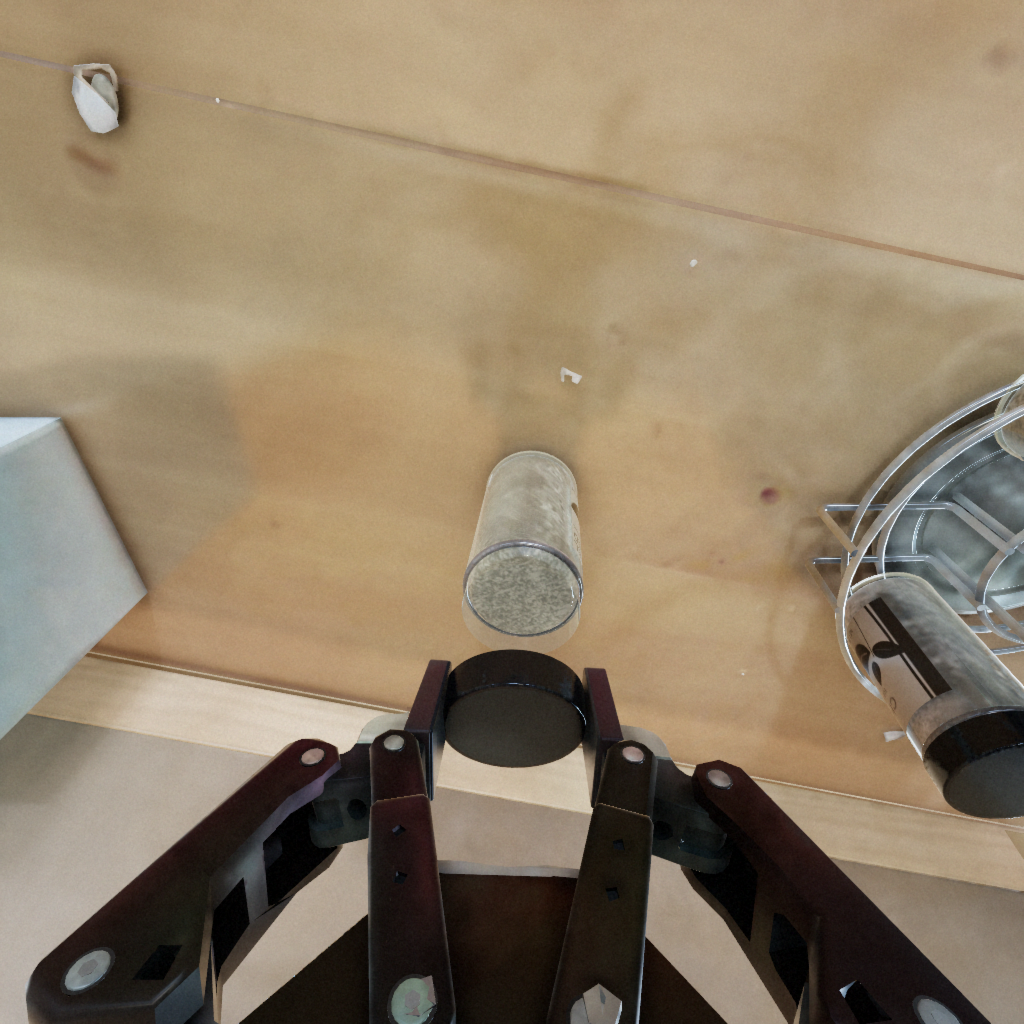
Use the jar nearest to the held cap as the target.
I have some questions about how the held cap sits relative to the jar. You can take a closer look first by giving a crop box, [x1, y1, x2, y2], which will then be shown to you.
[370, 490, 700, 820]
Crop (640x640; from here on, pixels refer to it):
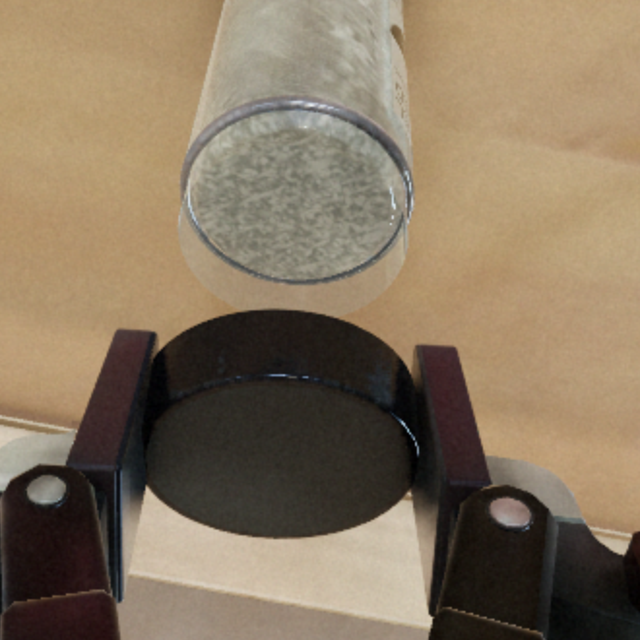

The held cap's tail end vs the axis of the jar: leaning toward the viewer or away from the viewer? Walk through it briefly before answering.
If it were straight, the held cap would be seen about 50° from end-on
It's seen about 55° from end-on
Its tail end leans 55 - 50 = 5° away from the viewer, so its leading end points toward the viewer
Answer: away

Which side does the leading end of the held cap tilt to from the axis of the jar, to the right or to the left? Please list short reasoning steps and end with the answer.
Leading end at (278, 396)
10 mm back along its center line: (277, 452)
If it were straight, that would be at (274, 448)
The difference has a component of 3.7 px to the right
At about 6.39 px/mm, that's 3.7 / 6.39 = 0.6 mm
Its tail end leans asin(0.6 / 10) = 3° that way, so its leading end points to the left
Answer: left

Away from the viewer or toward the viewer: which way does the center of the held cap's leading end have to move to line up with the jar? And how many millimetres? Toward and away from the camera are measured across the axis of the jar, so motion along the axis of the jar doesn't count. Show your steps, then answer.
Leading end at (278, 396), jar at (292, 239)
Gap along the axis ≈ 20.4 mm
Pushed straight on, it lands at (287, 305)
Its miss has a component of 66.1 px away from the viewer
Scale that way ≈ 4.15 px/mm
Offset = 66.1 / 4.15 = 15.9 mm
Answer: toward, 15.9 mm

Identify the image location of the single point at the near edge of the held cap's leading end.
(287, 307)

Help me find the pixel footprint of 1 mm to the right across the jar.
5.8

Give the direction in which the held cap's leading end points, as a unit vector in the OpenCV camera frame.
[0.03, -0.59, 0.81]

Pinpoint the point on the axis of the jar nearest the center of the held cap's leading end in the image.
(283, 328)
